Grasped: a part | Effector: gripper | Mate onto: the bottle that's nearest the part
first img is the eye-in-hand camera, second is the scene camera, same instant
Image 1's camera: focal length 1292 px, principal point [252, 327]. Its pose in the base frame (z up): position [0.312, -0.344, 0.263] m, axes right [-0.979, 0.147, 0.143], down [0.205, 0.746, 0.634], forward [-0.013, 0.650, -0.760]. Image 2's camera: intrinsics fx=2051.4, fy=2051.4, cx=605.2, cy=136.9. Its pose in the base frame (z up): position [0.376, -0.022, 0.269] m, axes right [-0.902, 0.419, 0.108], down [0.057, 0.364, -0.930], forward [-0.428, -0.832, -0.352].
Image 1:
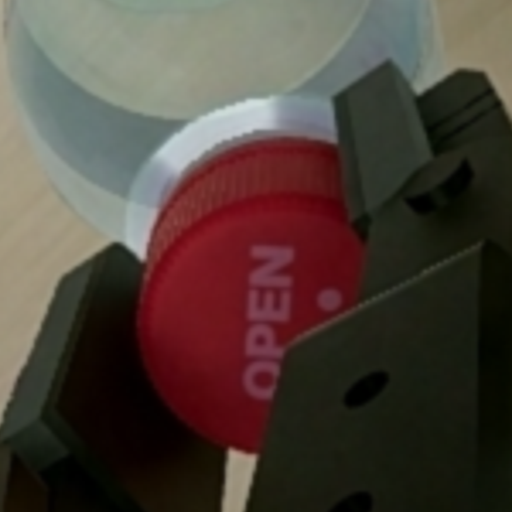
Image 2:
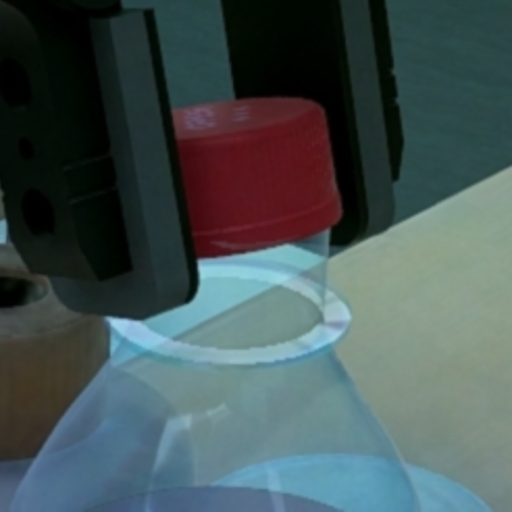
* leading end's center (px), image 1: [287, 270]
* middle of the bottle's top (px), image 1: [271, 226]
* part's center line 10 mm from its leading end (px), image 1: [287, 314]
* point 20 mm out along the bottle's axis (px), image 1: [302, 344]
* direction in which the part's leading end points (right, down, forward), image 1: [0.02, -0.46, 0.89]
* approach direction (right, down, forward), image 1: [-0.14, -0.63, 0.76]
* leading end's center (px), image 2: [231, 230]
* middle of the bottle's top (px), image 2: [229, 305]
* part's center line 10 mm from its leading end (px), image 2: [220, 155]
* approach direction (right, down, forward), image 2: [-0.11, 0.93, 0.35]
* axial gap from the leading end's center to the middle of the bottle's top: 10.1 mm
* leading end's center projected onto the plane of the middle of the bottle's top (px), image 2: [228, 300]
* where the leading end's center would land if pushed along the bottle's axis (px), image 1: [271, 214]

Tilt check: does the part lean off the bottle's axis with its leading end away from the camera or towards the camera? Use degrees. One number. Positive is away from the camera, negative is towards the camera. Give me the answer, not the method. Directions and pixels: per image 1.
14

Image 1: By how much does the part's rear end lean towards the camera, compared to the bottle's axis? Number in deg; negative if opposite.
14

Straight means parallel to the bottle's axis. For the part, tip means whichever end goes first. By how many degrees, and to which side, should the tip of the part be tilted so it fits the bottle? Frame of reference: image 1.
6° to the left

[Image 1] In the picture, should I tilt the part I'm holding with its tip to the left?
Yes

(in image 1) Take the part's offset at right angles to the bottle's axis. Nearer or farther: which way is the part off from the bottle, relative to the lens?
Nearer

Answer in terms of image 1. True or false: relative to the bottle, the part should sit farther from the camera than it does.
True

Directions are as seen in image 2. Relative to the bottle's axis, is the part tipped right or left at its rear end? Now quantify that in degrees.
11° left

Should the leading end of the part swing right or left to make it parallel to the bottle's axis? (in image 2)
left
